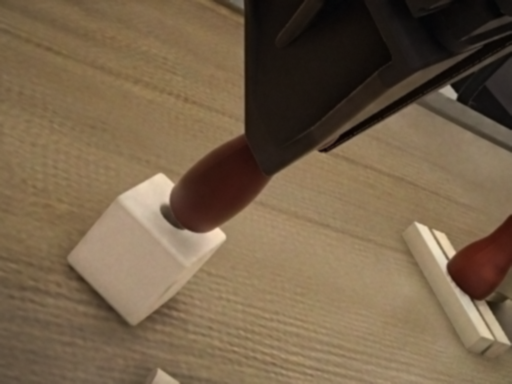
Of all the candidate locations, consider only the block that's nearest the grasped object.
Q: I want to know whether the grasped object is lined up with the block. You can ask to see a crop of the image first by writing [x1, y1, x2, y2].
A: [80, 120, 310, 350]
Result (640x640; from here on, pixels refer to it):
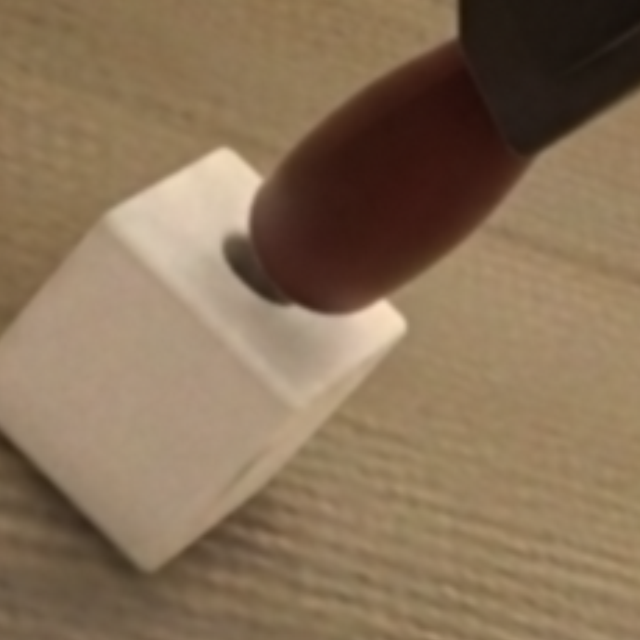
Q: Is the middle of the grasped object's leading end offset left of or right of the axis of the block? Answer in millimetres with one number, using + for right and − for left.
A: +2.3
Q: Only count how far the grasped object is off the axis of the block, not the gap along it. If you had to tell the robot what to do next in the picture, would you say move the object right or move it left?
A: I'd say move it left.
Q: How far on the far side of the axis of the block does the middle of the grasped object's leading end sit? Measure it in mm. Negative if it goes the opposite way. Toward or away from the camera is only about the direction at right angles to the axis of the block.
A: -1.2
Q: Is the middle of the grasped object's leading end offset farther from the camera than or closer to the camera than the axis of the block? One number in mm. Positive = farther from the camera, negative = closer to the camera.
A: -1.2
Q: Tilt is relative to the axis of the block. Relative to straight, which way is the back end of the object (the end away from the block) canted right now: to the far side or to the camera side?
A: Camera side
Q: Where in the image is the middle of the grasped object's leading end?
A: x=320, y=240
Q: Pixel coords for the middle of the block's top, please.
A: x=266, y=267
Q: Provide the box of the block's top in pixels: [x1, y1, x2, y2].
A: [104, 139, 414, 409]
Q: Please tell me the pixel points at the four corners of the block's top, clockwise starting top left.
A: x=104, y=207, x=228, y=139, x=414, y=323, x=307, y=409
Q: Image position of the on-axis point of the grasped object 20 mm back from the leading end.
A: x=411, y=168
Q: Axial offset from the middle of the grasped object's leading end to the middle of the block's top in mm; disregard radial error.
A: 7.3 mm
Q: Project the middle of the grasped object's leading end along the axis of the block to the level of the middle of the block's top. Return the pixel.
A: x=279, y=286
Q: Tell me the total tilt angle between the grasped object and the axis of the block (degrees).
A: 29
